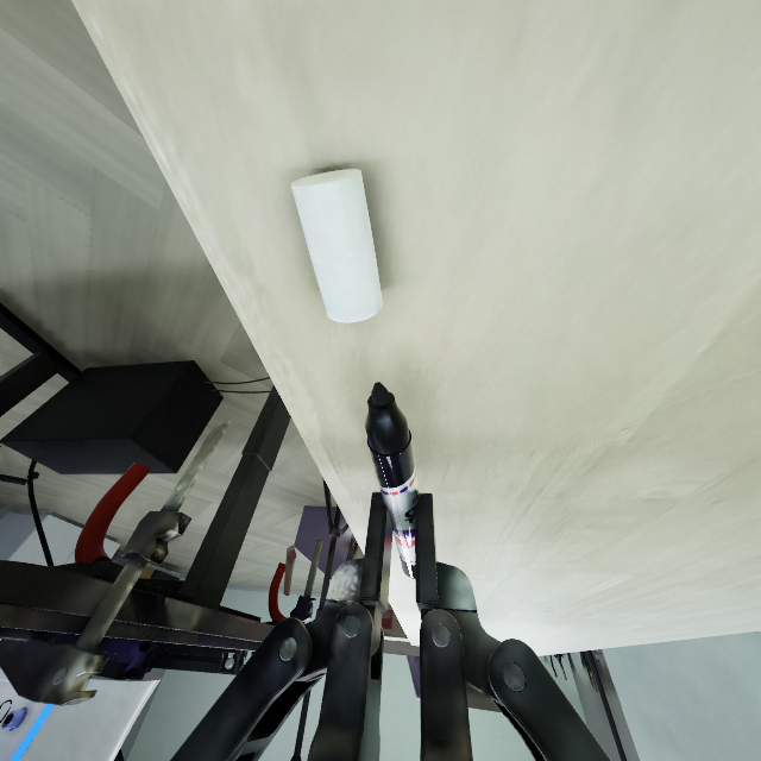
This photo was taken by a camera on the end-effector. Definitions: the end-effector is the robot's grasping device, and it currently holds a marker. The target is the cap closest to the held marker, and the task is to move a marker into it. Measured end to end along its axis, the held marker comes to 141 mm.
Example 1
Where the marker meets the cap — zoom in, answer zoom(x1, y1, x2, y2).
zoom(250, 220, 470, 440)
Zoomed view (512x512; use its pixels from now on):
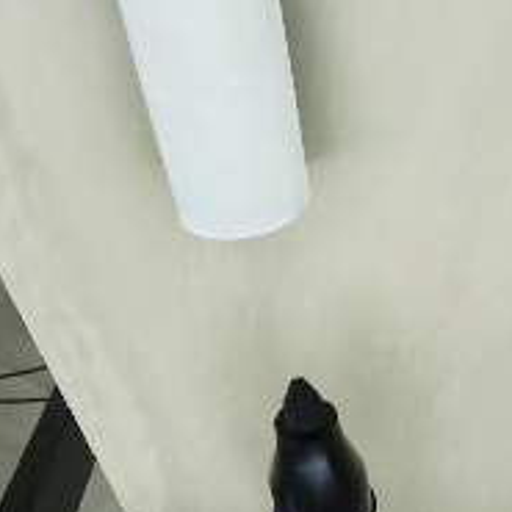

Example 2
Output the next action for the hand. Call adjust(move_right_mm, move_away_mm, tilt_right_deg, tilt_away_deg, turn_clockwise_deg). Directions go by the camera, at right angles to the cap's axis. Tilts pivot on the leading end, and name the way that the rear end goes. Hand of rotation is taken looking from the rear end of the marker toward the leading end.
adjust(-1.7, 9.9, 0, 5, 0)

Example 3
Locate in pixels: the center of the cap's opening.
(244, 202)

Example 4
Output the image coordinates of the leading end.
(297, 379)

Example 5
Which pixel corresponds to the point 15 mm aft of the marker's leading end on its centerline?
(315, 465)

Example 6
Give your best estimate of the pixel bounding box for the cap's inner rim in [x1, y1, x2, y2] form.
[181, 171, 307, 238]

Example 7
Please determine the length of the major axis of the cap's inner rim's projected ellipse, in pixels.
128

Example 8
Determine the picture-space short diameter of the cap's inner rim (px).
62

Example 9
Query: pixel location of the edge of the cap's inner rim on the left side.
(181, 215)

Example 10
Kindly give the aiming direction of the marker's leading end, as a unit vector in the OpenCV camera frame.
[-0.15, -0.77, -0.62]

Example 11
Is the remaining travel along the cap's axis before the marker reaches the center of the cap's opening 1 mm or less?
no

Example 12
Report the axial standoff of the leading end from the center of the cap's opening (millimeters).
18.4

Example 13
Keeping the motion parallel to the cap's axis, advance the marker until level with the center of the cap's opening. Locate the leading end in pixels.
(271, 247)

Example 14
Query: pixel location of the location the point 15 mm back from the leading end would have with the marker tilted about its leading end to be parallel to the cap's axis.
(313, 459)
